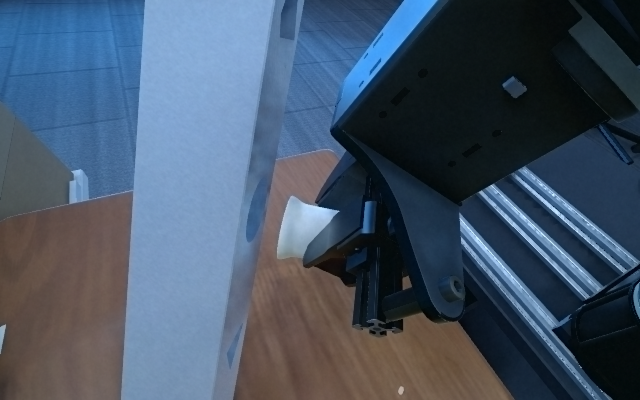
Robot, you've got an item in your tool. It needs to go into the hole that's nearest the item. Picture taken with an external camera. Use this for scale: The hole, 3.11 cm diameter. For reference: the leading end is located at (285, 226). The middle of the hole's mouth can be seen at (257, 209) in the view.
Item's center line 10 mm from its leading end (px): (306, 231)
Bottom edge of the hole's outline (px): (249, 242)
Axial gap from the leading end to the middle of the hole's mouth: 14 mm
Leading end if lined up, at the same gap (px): (287, 216)
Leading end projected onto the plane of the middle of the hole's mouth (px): (255, 220)
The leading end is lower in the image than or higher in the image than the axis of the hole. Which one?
Lower
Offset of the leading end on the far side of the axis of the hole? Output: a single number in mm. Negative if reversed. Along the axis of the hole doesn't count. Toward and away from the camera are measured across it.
1
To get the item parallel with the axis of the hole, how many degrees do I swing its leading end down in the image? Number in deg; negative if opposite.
-1
